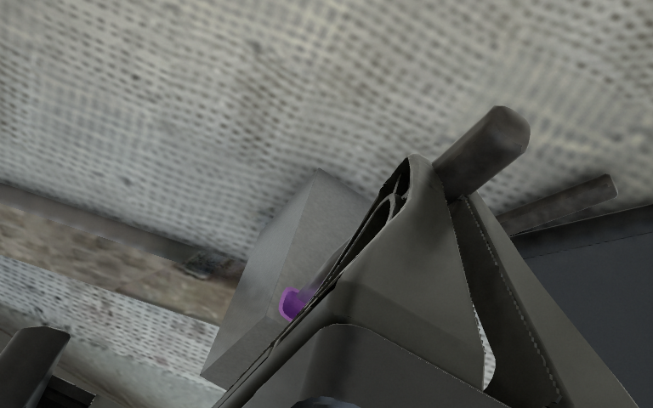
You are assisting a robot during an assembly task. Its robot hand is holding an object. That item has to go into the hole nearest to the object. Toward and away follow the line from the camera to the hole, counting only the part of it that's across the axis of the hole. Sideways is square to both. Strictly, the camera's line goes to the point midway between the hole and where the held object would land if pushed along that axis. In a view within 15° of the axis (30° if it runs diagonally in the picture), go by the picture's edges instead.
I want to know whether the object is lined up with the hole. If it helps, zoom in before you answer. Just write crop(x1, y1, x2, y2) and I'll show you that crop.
crop(250, 250, 350, 350)
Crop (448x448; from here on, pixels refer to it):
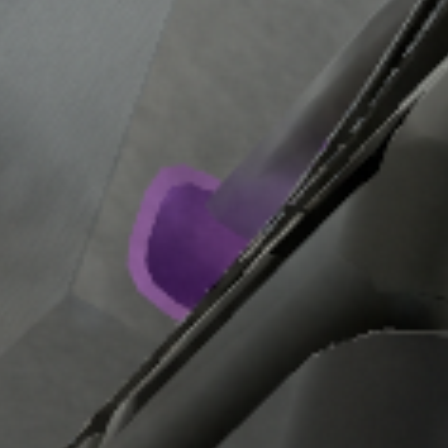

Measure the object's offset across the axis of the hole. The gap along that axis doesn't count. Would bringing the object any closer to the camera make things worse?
No
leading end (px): [250, 224]

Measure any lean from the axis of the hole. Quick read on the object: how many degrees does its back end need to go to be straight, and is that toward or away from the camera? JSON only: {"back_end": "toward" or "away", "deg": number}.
{"back_end": "away", "deg": 11}

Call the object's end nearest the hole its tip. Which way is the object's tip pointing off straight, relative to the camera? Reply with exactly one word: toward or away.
away
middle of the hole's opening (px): [214, 258]
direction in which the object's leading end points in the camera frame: [-0.43, 0.46, 0.78]

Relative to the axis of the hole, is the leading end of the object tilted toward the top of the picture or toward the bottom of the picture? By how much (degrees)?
0 degrees
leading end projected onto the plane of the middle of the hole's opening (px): [230, 242]
